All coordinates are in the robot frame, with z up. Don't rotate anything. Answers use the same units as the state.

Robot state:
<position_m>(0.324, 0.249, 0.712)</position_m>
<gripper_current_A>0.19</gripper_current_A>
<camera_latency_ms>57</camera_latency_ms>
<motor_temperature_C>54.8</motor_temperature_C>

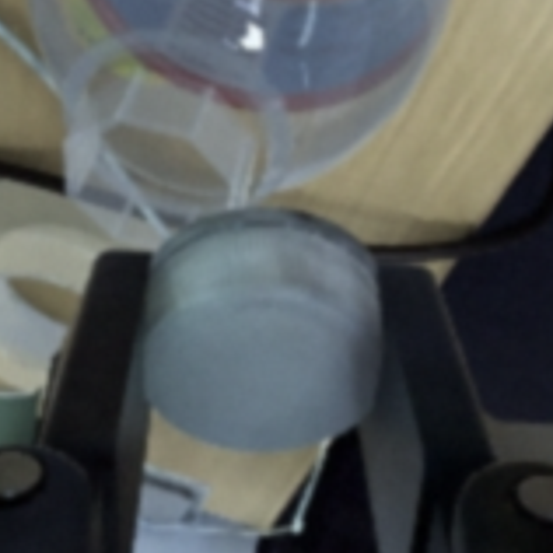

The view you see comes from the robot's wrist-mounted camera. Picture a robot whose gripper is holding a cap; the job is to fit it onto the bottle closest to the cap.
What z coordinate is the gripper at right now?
0.712
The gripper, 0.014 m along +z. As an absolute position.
(0.324, 0.249, 0.726)
